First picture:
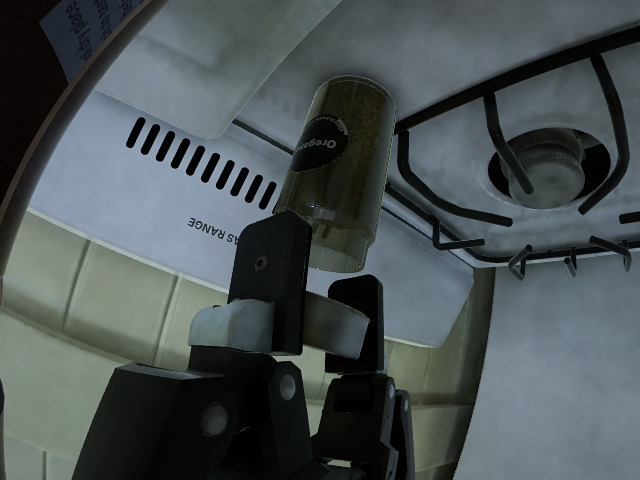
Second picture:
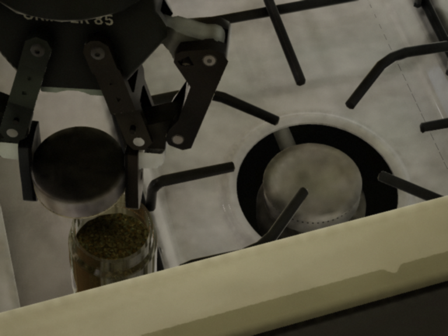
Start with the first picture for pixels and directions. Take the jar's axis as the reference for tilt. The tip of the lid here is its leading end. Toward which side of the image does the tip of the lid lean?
Right

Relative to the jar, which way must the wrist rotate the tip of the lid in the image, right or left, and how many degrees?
Left, 3 degrees

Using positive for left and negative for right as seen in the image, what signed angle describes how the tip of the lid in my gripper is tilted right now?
-3°

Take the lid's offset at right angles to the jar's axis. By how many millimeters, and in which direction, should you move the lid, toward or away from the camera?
20.5 mm away from the camera

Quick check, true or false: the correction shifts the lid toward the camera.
False

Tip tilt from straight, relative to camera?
3° away from the camera.

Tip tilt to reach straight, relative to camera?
3° toward the camera.
